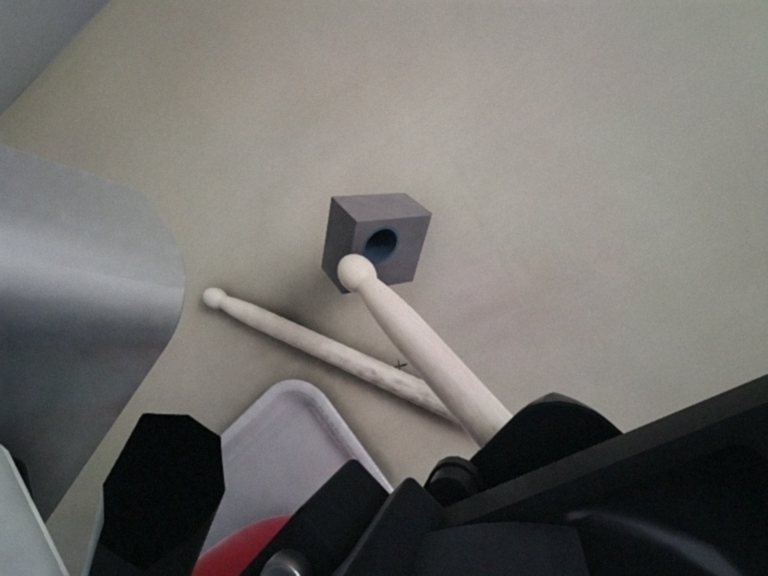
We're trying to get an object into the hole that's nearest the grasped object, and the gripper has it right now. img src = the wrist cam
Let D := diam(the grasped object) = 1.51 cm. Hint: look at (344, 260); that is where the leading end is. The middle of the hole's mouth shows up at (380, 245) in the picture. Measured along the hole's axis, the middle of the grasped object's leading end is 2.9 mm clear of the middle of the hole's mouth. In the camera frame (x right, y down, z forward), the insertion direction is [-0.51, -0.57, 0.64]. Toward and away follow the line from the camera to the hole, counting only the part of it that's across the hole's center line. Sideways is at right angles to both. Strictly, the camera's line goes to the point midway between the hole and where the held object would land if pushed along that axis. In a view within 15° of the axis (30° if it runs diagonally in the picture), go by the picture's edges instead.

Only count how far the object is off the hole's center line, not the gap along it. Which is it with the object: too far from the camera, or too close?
Too close to the camera, 11.5 mm.
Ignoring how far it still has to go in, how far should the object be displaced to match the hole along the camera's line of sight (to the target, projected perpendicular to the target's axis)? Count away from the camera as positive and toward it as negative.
+11.5 mm
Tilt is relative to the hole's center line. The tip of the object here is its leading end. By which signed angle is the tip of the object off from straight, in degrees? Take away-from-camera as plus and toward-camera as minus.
-7°
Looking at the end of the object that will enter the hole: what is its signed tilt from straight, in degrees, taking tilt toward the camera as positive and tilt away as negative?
7°
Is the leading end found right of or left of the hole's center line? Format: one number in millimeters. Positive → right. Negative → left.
-16.3
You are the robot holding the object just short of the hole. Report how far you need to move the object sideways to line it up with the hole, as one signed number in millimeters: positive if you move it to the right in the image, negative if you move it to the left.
+16.3 mm
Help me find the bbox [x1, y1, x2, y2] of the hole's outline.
[364, 229, 396, 261]
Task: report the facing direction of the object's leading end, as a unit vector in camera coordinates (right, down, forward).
[-0.57, -0.62, 0.54]
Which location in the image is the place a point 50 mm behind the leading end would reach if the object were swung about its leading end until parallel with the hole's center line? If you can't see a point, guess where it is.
(408, 333)
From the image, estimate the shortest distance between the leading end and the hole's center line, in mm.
19.9 mm
